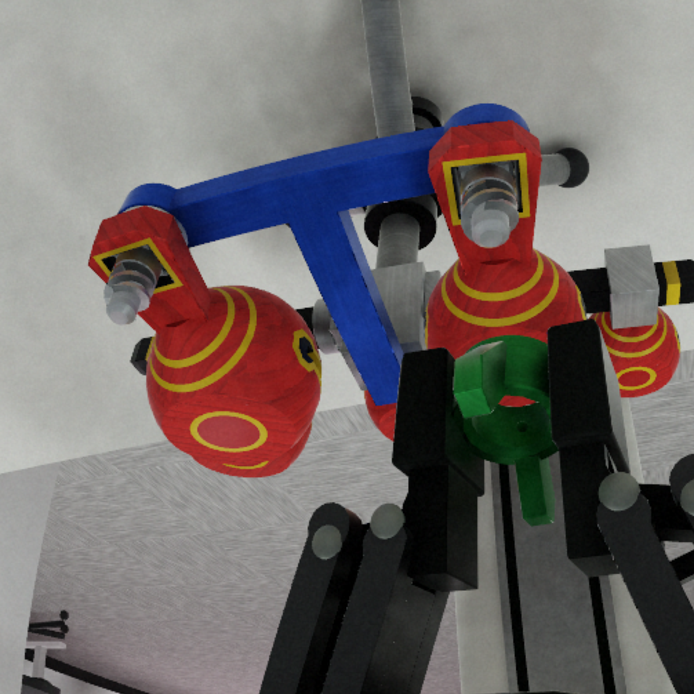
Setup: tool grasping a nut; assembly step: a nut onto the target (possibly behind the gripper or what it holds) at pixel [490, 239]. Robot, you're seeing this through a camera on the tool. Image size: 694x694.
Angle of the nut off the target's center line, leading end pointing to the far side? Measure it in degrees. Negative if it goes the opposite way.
9
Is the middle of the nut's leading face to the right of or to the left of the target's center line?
Right
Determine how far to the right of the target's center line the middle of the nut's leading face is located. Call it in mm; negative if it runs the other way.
2.7
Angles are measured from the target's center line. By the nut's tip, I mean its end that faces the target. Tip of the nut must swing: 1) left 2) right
1
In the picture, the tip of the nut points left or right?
right
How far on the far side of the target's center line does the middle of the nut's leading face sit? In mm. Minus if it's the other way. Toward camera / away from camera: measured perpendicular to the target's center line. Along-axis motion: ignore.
2.4
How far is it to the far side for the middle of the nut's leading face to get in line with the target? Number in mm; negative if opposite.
-2.4
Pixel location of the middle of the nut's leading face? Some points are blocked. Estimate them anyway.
[513, 375]
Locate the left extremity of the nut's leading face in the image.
[457, 375]
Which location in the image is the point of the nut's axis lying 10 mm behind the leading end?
[511, 423]
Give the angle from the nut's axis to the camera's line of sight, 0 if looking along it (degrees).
45
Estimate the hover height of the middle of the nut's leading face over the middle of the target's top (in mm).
29.0
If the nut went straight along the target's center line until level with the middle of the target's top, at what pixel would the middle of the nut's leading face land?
[505, 248]
